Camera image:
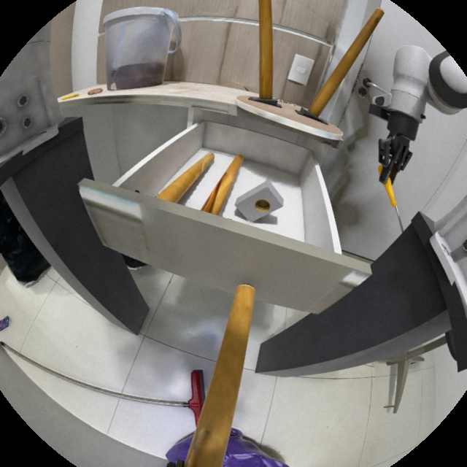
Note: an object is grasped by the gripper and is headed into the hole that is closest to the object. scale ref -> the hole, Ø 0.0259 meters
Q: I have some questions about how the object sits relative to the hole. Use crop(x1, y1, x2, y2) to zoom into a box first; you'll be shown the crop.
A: crop(130, 170, 340, 380)
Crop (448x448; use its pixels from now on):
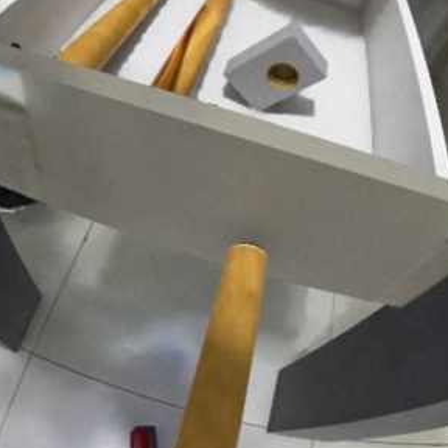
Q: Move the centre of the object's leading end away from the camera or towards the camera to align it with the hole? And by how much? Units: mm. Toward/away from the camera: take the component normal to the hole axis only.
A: towards, 13 mm
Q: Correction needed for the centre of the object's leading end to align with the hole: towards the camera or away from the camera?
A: towards
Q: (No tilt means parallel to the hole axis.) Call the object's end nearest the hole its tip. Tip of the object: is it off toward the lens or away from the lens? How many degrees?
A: Away from the lens, 6°
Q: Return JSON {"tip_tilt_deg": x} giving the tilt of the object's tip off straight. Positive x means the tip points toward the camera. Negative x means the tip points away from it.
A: {"tip_tilt_deg": -6}
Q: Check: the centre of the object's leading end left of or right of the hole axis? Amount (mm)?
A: 0 mm
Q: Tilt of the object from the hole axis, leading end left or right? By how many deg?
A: left, 1°
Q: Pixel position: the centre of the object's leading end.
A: x=248, y=248
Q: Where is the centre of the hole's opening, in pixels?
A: x=282, y=76
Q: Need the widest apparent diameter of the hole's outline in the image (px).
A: 32 px
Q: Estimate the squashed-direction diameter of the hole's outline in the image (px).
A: 26 px
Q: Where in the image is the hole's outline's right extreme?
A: x=298, y=79
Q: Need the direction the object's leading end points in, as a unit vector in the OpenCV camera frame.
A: [0.19, -0.63, 0.75]
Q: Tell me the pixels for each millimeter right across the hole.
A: 1.2
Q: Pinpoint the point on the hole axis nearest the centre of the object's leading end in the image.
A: x=251, y=237
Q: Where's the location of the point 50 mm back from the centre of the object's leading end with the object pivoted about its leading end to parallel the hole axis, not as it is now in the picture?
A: x=231, y=328
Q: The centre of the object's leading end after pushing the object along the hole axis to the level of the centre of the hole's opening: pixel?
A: x=280, y=88
